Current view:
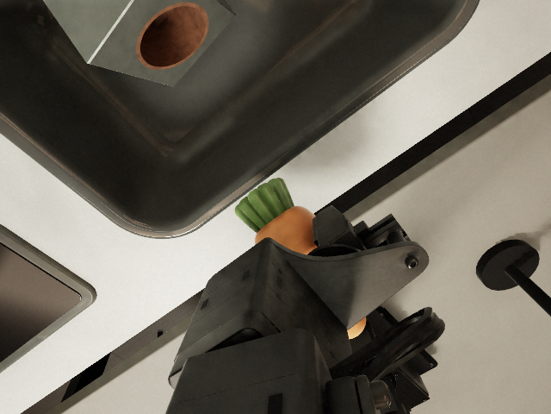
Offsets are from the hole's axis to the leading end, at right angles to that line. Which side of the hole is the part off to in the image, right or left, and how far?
Left, 12.5 mm
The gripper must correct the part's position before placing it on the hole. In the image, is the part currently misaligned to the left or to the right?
To the left
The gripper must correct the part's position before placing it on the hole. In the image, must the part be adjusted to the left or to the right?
To the right
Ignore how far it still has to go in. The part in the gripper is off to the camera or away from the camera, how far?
Away from the camera, 21.1 mm.
